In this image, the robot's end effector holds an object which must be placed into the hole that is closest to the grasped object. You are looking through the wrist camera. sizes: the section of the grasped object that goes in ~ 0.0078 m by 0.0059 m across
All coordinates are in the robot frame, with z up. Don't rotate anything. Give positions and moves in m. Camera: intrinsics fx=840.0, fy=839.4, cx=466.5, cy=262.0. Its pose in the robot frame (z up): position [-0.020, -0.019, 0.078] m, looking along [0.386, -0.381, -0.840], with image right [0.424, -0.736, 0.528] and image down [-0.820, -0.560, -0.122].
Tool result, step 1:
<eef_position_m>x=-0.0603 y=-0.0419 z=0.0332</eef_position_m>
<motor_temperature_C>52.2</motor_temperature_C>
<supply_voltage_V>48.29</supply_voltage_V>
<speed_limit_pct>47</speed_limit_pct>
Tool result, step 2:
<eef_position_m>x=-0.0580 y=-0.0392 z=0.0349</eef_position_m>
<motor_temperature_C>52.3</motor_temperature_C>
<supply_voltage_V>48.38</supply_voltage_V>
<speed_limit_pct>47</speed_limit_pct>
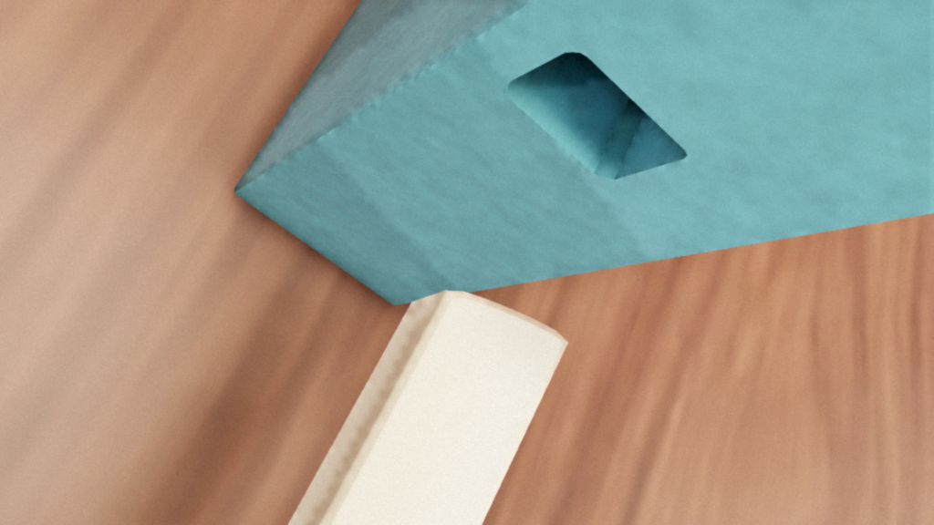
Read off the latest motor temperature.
52.3 C
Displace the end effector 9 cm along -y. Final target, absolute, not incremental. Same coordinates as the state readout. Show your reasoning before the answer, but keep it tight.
Now at x=-0.0580 y=-0.0392 z=0.0349
Move by x=0.0000 y=-0.0900 z=0.0000
x: -0.0580 + 0.0000 = -0.0580
y: -0.0392 - 0.0900 = -0.1292
z: 0.0349 + 0.0000 = 0.0349
=> x=-0.0580 y=-0.1292 z=0.0349
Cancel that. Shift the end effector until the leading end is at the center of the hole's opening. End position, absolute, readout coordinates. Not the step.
x=-0.0481 y=-0.0365 z=0.0403
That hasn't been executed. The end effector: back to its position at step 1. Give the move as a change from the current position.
x=-0.0023 y=-0.0027 z=-0.0017
